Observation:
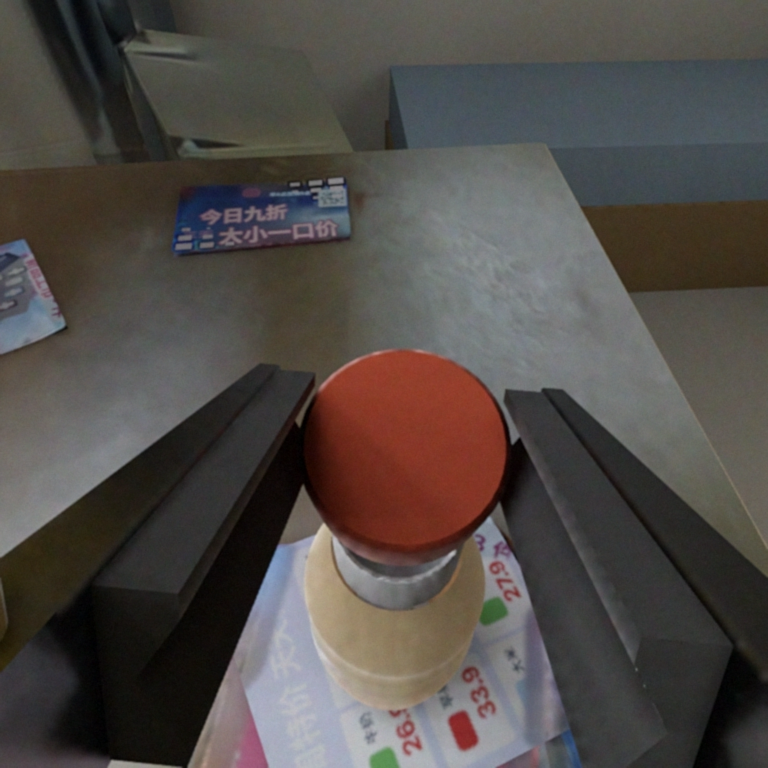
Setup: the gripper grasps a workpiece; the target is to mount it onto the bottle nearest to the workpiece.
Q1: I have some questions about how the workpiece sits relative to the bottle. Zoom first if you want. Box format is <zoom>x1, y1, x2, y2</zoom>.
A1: <zoom>200, 290, 600, 690</zoom>
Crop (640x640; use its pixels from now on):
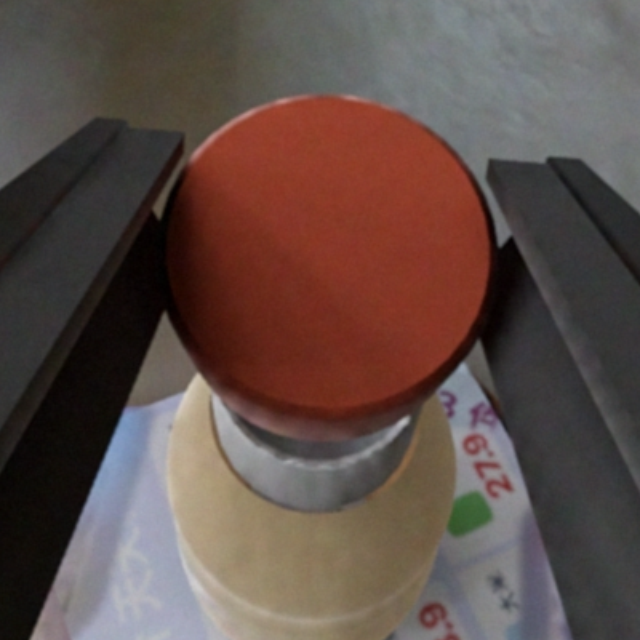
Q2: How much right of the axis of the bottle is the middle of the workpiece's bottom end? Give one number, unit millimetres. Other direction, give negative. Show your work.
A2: Leading end at (323, 287), bottle at (318, 361)
Gap along the axis ≈ 27.7 mm
Pushed straight on, it lands at (316, 373)
Its miss has a component of 1.5 px left
Scale that way ≈ 6.16 px/mm
Offset = 1.5 / 6.16 = 0.2 mm
Final answer: -0.2
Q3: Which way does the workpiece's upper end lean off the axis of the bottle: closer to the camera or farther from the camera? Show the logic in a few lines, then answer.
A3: Leading end at (323, 287)
20 mm back along its center line: (327, 240)
If it were straight, that would be at (329, 202)
The difference has a component of 35.3 px closer to the camera
At about 7.12 px/mm, that's 35.3 / 7.12 = 5.0 mm
Its upper end leans asin(5.0 / 20) = 14° that way, so its leading end points farther from the camera
Final answer: closer
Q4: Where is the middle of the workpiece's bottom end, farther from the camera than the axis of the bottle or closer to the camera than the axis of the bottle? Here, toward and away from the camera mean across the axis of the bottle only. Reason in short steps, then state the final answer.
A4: Leading end at (323, 287), bottle at (318, 361)
Gap along the axis ≈ 27.7 mm
Pushed straight on, it lands at (316, 373)
Its miss has a component of 12.1 px closer to the camera
Scale that way ≈ 5.77 px/mm
Offset = 12.1 / 5.77 = 2.1 mm
Final answer: closer
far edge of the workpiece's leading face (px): (333, 154)
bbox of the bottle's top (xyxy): [208, 267, 428, 472]
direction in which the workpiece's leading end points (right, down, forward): [0.00, 0.42, 0.91]
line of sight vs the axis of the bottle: 25°
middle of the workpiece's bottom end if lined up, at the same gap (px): (325, 274)
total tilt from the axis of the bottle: 14°
